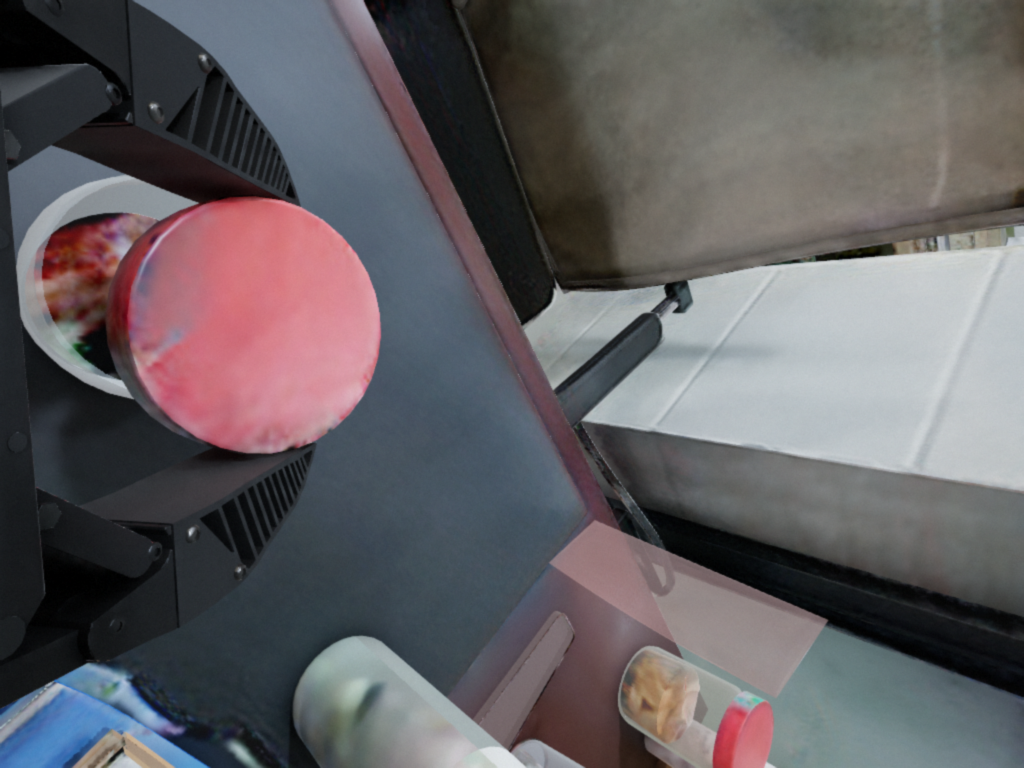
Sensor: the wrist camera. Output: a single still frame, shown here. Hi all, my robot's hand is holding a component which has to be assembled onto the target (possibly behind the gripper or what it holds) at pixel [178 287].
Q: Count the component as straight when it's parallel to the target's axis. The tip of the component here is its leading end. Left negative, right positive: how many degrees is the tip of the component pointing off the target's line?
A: -8°
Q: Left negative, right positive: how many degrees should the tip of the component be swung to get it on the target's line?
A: 8°
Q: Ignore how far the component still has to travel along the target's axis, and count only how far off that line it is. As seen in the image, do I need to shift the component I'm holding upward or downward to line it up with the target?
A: upward
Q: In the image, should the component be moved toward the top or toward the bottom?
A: Top
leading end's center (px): (250, 327)
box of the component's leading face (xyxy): [105, 203, 354, 447]
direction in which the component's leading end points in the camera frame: [-0.76, -0.07, 0.65]
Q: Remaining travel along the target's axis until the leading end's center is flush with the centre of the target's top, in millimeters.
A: Can't tell exactly from nearly end-on: probably 5 to 25 mm. A side view would settle it.
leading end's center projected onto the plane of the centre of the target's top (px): (240, 327)
